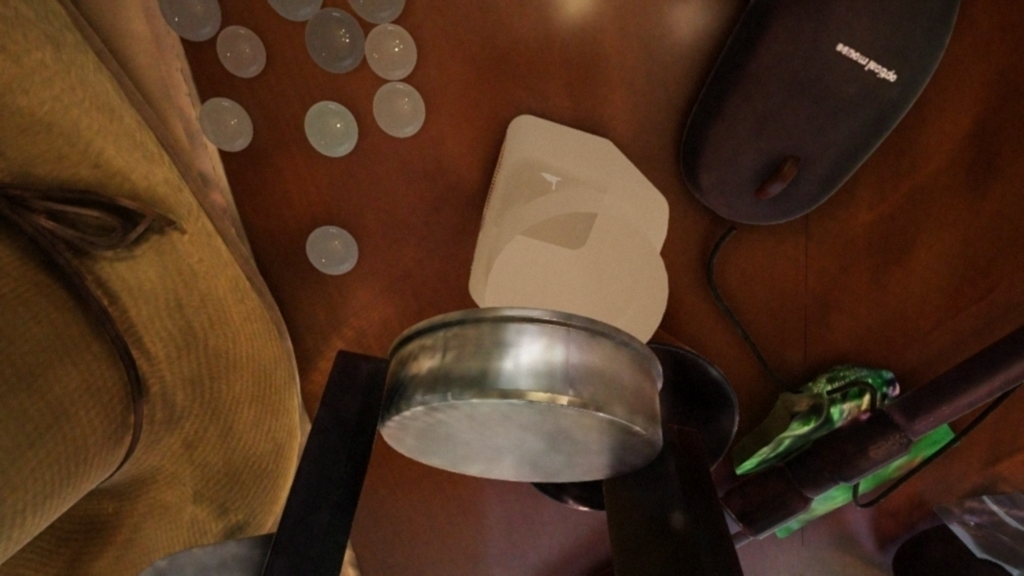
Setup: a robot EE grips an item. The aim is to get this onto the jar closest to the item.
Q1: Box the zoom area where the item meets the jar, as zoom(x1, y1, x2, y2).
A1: zoom(300, 56, 820, 576)
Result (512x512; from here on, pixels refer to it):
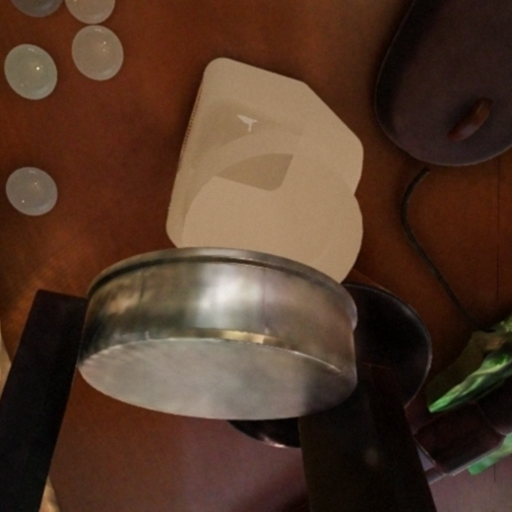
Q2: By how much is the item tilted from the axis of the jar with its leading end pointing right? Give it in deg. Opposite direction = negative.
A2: 8
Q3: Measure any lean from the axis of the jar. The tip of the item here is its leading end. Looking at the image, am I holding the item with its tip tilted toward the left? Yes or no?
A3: No
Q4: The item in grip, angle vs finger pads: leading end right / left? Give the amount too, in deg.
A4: 0 deg
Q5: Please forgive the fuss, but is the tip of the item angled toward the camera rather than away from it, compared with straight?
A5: Yes
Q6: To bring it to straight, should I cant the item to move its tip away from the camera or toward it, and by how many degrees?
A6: Tip away from the camera, 30°
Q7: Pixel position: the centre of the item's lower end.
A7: [219, 314]
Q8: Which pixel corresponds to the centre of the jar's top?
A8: [271, 240]
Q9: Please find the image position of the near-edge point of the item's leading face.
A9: [189, 245]
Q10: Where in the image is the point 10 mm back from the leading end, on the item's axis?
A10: [215, 374]
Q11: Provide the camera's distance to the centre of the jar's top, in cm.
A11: 10.7 cm
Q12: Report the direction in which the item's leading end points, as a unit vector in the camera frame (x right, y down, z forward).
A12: [0.08, -0.84, 0.54]
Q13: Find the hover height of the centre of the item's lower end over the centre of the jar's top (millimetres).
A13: 25.4
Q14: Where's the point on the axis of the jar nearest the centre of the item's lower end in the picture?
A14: [287, 312]
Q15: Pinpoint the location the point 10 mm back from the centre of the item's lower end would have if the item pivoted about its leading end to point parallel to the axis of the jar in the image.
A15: [219, 354]
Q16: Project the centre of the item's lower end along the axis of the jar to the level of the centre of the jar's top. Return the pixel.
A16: [218, 242]
